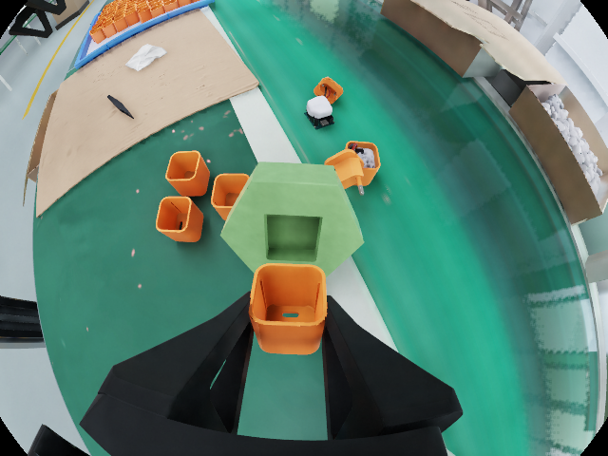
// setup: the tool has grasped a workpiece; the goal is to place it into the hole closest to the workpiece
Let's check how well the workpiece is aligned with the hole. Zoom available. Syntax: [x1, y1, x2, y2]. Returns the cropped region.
[190, 150, 390, 350]
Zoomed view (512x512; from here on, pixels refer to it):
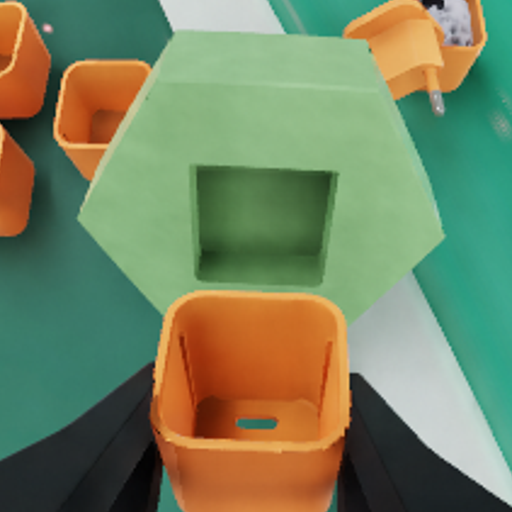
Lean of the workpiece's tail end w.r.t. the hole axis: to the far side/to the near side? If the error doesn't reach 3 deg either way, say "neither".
neither
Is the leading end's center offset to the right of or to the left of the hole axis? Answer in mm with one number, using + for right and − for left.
1
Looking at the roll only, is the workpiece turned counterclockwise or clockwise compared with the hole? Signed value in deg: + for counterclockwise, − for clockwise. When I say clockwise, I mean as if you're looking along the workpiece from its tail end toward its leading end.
2
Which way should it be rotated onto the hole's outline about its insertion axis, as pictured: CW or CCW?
CW
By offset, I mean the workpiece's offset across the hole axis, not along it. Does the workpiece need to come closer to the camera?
Yes.
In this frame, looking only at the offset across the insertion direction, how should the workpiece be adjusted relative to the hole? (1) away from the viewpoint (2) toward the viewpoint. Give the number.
2
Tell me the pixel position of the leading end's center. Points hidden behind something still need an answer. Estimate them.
[257, 347]
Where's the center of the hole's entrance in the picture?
[260, 230]
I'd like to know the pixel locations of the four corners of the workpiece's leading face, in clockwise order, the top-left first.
[185, 287], [328, 292], [316, 396], [200, 391]
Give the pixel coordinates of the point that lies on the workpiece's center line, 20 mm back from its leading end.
[252, 434]
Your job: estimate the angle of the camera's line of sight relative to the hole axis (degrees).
41 deg
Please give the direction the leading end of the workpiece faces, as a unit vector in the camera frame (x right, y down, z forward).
[0.01, -0.64, 0.77]
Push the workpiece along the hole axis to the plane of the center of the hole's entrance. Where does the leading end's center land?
[262, 236]
